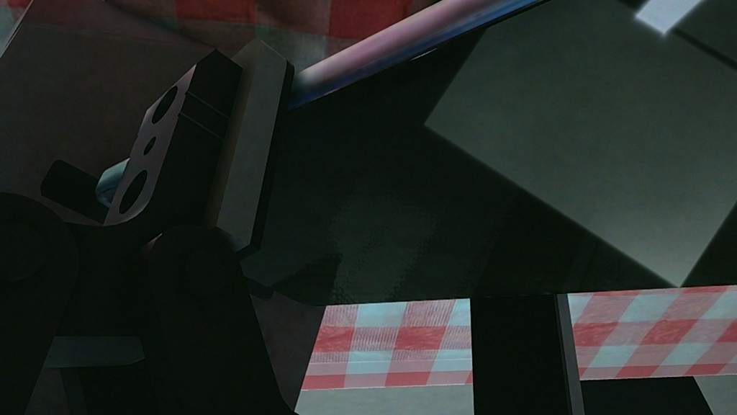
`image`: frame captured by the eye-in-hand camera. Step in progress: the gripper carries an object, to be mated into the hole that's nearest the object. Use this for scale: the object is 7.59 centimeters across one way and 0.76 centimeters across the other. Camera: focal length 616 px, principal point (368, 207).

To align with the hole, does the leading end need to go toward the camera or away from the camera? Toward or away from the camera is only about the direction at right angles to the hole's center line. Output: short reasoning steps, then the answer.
Leading end at (214, 248), hole at (173, 237)
Gap along the axis ≈ 16.6 mm
Pushed straight in, it lands at (188, 252)
Its miss has a component of 11.3 px away from the camera
Scale that way ≈ 3.05 px/mm
Offset = 11.3 / 3.05 = 3.7 mm
=> Toward

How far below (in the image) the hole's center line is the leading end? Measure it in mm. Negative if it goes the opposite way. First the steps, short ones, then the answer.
Leading end at (214, 248), hole at (173, 237)
Gap along the axis ≈ 16.6 mm
Pushed straight in, it lands at (188, 252)
Its miss has a component of 17.7 px down in the image
Scale that way ≈ 3.23 px/mm
Offset = 17.7 / 3.23 = 5.5 mm
=> 5.5

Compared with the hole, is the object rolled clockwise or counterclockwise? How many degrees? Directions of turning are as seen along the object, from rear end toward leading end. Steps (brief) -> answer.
Across its leading end, its midline runs from (209, 259) to (218, 236)
Matched to the hole, that would run from (209, 259) to (218, 236)
So it's rolled about 0°
=> 0°

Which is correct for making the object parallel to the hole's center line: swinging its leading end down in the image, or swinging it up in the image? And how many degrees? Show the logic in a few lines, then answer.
Leading end at (214, 248)
50 mm back along its center line: (317, 227)
If it were straight, that would be at (317, 229)
The difference has a component of 2.0 px up in the image
At about 4.3 px/mm, that's 2.0 / 4.3 = 0.5 mm
Its rear end leans asin(0.5 / 50) = 1° that way, so its leading end points down in the image
=> 1° up
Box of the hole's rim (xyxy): [36, 157, 280, 303]
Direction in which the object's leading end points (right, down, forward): [-0.66, 0.15, 0.73]
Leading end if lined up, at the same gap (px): (198, 232)
